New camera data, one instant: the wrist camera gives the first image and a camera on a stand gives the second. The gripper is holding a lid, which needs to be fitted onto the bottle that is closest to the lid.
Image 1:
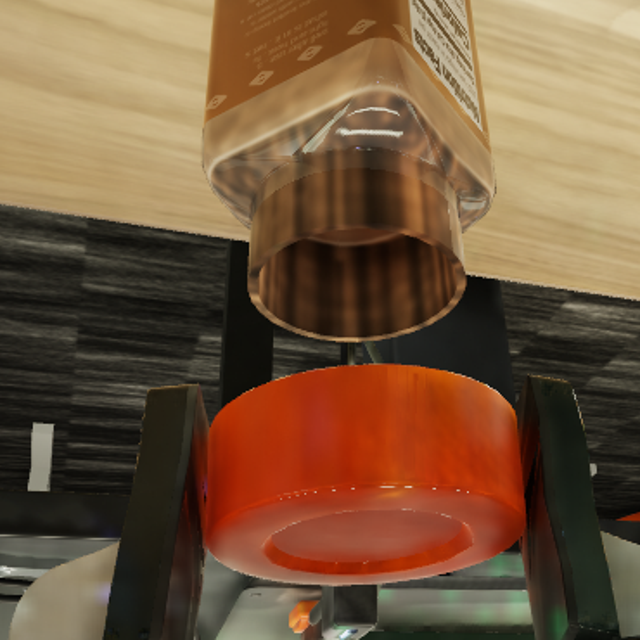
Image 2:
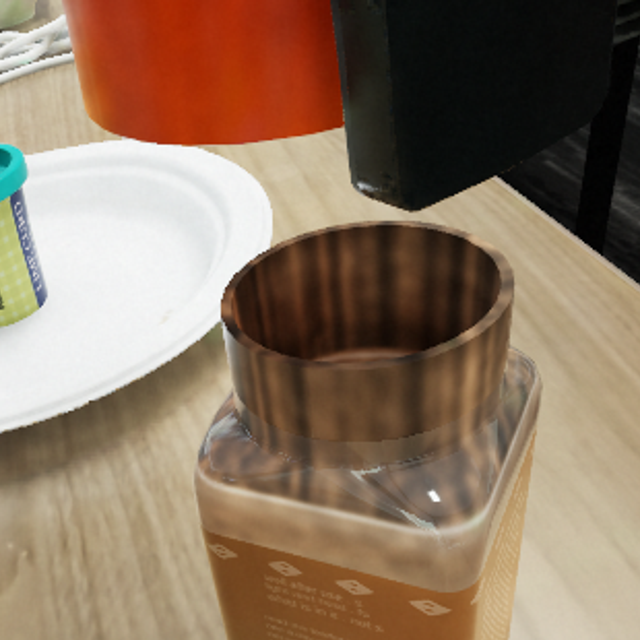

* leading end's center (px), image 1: [365, 434]
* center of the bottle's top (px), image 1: [358, 288]
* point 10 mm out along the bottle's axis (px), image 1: [360, 339]
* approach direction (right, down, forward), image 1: [-0.08, -0.85, 0.53]
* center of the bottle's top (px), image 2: [360, 286]
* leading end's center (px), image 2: [289, 58]
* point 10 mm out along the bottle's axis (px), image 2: [357, 215]
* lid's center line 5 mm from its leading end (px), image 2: [285, 6]
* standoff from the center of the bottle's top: 30.4 mm
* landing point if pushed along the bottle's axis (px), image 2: [309, 309]
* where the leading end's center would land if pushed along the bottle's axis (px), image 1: [359, 262]
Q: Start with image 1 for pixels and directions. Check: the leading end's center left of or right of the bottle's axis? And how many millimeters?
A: 0.3 mm right
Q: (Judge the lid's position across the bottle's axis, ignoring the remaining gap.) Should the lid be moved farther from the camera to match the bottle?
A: Yes
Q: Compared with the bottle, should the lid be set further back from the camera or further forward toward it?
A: Further back
